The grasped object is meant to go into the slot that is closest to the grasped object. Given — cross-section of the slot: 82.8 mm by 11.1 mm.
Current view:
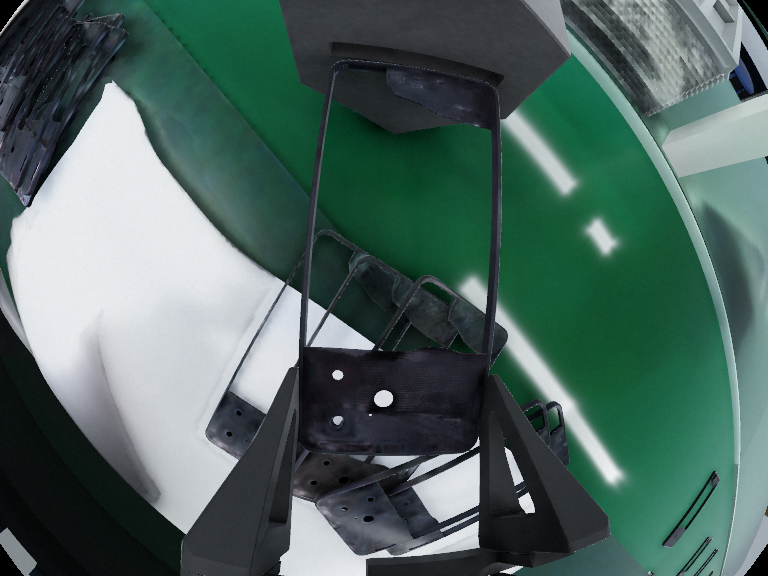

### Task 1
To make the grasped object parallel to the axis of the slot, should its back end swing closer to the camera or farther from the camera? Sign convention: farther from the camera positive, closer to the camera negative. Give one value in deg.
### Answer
1
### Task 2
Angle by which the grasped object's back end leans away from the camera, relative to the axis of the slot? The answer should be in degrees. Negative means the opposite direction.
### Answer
-1
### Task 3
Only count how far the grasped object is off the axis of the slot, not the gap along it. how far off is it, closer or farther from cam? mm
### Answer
farther, 1.5 mm
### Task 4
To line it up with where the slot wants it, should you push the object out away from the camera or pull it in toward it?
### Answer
Pull in
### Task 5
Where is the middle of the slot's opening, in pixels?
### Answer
(417, 60)
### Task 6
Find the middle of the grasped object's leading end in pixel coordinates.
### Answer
(417, 70)
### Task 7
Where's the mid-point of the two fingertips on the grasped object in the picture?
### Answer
(396, 379)
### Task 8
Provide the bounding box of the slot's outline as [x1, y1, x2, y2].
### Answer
[327, 41, 505, 87]
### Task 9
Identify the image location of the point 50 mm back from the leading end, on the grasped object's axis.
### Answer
(412, 166)
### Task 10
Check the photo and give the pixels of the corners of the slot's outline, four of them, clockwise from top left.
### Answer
(327, 41), (505, 75), (496, 87), (329, 55)
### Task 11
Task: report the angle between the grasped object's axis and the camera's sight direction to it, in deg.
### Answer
52°
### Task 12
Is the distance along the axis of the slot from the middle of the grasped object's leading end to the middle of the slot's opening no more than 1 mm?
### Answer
no
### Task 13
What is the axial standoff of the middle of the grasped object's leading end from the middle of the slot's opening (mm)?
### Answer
5.2 mm
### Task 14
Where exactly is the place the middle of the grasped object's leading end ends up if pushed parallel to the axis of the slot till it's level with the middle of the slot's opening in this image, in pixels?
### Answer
(418, 62)
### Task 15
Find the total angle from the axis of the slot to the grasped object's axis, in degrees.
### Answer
3°
